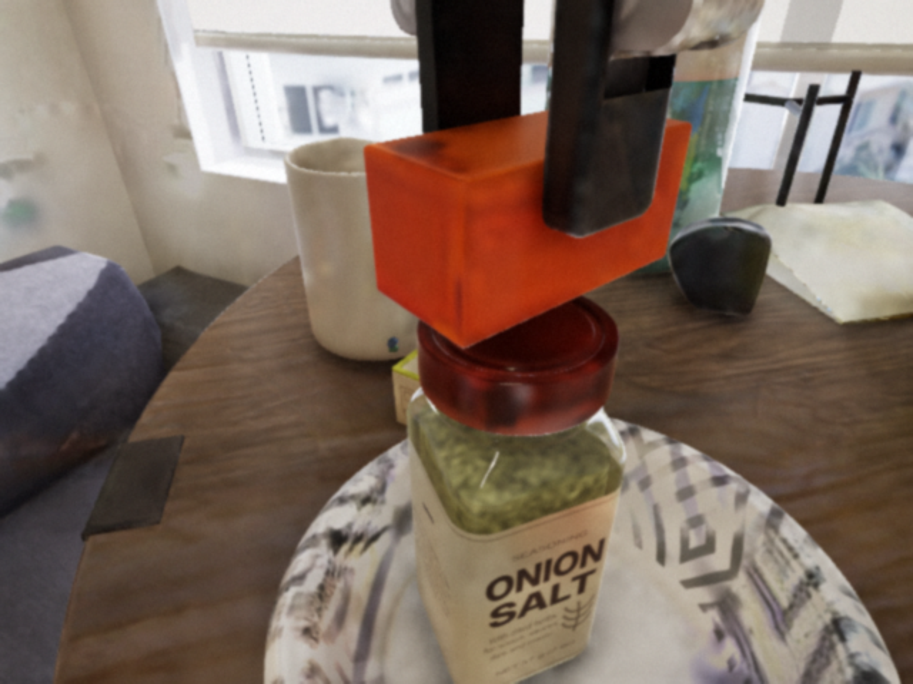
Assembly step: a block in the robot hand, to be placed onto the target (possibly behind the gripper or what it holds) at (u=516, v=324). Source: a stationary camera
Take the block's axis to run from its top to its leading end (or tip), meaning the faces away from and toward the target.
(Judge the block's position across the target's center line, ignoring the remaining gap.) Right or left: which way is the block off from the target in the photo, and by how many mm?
Right, 1.8 mm
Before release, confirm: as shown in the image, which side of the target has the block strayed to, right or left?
Right
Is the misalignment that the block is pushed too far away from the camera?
Yes
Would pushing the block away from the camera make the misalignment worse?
Yes
